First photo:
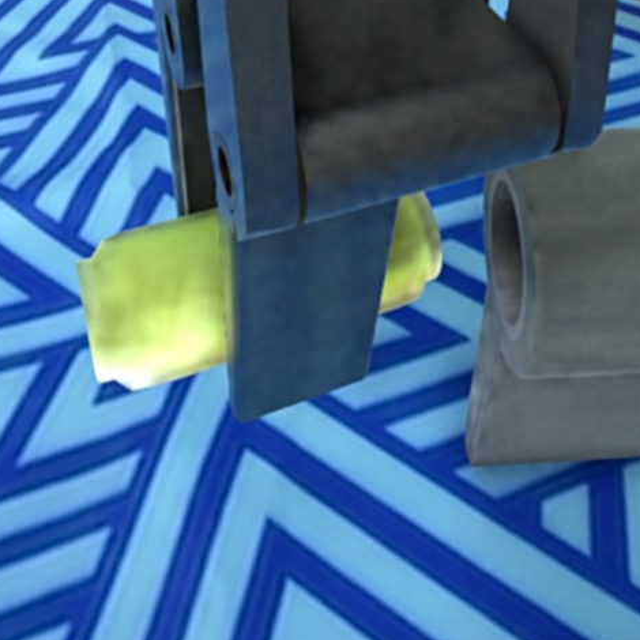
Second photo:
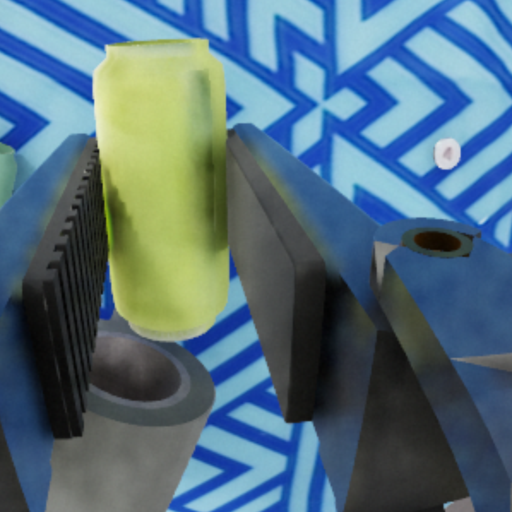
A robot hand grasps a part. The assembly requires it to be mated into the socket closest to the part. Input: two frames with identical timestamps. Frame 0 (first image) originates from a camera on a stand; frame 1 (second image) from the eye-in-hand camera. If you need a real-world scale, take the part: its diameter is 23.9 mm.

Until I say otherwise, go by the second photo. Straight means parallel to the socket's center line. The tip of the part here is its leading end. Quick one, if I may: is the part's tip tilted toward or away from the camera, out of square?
Away
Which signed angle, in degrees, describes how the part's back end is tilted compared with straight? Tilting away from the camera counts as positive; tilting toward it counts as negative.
-7.4°
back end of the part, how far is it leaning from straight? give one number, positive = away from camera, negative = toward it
-7.4°
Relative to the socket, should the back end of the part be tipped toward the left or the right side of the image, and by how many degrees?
Toward the right side, 18.8 degrees
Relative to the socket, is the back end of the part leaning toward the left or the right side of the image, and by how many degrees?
Toward the left side, 18.8 degrees
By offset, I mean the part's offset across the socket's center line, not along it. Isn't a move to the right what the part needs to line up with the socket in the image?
No
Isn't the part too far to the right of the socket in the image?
Yes
